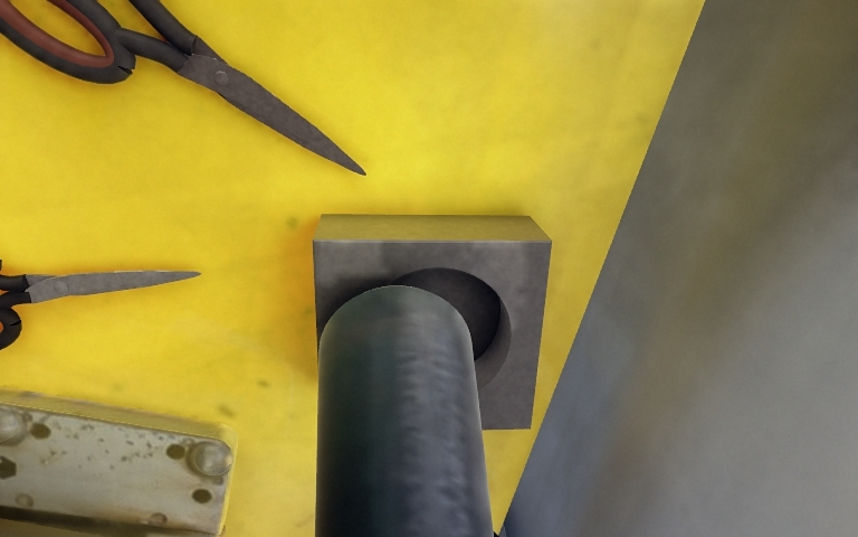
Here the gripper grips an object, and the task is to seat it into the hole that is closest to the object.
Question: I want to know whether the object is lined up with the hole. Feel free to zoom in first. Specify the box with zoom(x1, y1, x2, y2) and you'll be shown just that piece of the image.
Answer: zoom(220, 97, 660, 537)
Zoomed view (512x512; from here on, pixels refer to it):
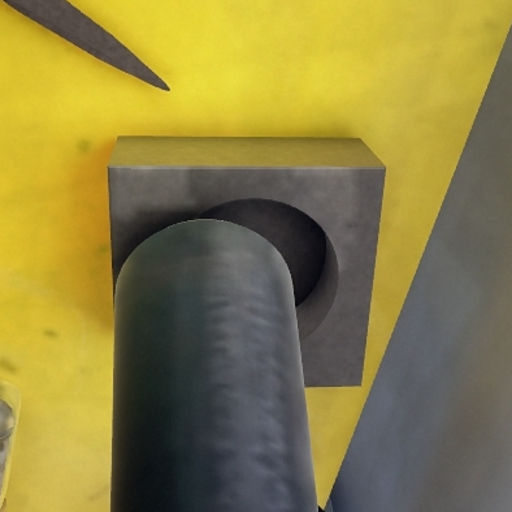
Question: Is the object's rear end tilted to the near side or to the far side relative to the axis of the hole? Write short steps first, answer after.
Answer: If it were straight, the object would be seen about 29° from end-on
It's seen about 34° from end-on
Its rear end leans 34 - 29 = 5° to the far side, so its leading end points to the near side
So: Far side
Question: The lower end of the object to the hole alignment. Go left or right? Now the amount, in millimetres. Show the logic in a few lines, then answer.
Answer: Leading end at (204, 291), hole at (250, 282)
Gap along the axis ≈ 4.9 mm
Pushed straight in, it lands at (204, 286)
Its miss has a component of 46.6 px left
Scale that way ≈ 2.33 px/mm
Offset = 46.6 / 2.33 = 20.0 mm
So: 20.0 mm right
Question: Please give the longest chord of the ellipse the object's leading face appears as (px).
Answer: 167
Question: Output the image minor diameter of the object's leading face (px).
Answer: 140
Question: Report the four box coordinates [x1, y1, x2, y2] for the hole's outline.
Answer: [161, 198, 338, 358]
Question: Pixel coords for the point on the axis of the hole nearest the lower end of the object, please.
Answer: (251, 287)
